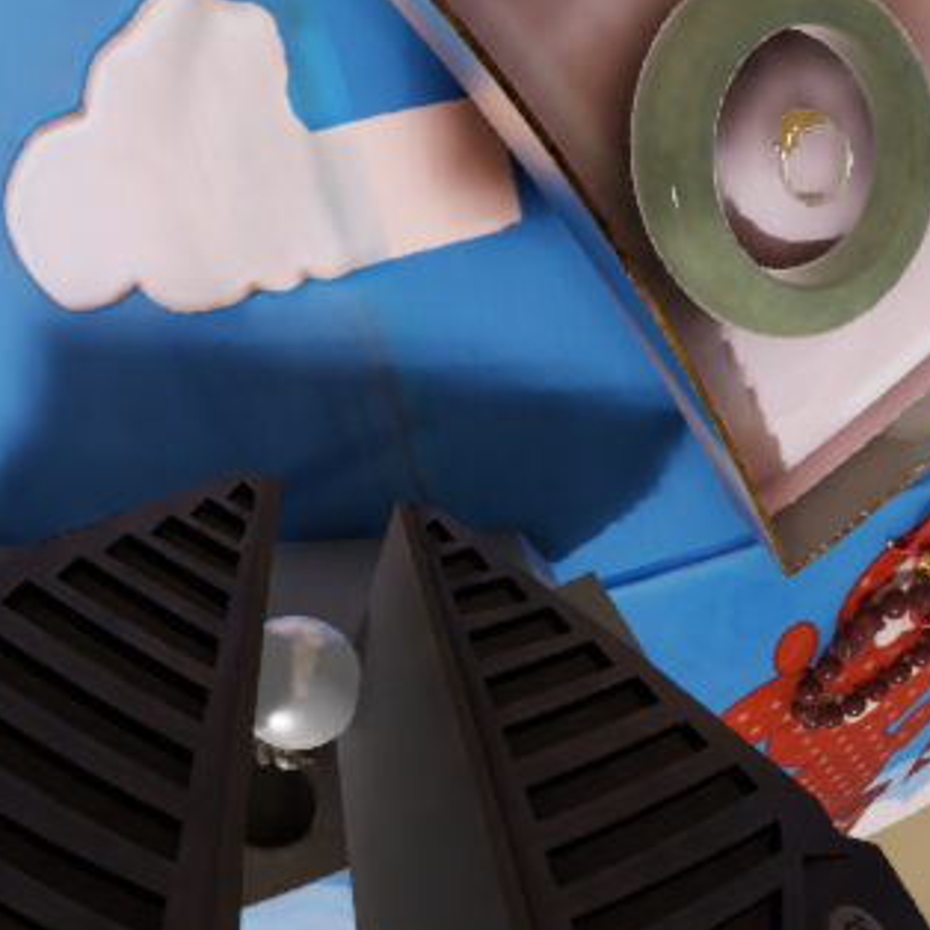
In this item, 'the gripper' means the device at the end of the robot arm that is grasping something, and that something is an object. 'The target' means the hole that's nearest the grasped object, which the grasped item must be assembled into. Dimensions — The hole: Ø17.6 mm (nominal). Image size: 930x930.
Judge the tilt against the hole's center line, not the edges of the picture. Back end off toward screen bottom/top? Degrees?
Toward screen top, 20°
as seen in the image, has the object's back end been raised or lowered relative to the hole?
it's been raised.
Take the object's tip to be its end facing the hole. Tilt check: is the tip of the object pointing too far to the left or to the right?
left
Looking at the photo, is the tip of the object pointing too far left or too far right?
It's pointing too far left.
